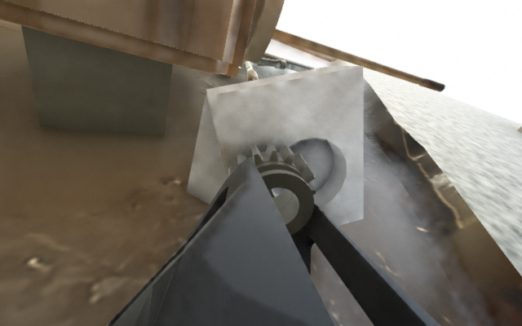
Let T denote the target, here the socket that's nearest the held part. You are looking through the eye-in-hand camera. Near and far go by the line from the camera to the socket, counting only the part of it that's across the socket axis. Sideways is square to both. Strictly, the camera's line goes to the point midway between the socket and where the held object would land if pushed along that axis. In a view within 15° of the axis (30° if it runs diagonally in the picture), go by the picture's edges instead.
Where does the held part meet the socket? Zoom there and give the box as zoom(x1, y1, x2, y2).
zoom(120, 0, 440, 320)
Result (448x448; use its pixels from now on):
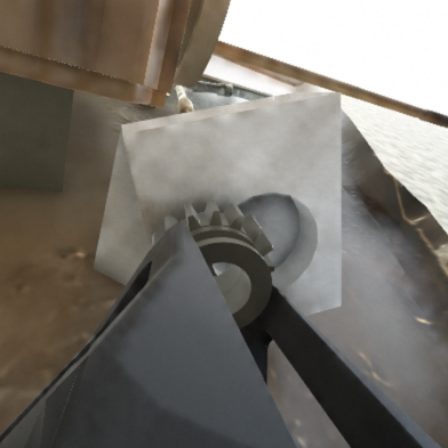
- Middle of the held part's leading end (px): (207, 254)
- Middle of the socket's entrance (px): (265, 247)
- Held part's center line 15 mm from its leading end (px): (215, 278)
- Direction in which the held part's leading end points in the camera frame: [-0.12, -0.39, 0.91]
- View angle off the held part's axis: 29°
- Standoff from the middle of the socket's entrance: 2 mm
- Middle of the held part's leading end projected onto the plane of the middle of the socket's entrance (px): (206, 251)
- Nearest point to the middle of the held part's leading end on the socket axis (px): (268, 249)
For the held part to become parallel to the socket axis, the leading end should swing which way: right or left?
Left
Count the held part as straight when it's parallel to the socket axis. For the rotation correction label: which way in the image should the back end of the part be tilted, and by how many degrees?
Right, 5°
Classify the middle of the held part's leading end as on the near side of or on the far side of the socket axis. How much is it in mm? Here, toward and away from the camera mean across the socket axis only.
Near side, 13 mm
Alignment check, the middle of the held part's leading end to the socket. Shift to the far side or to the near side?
Far side
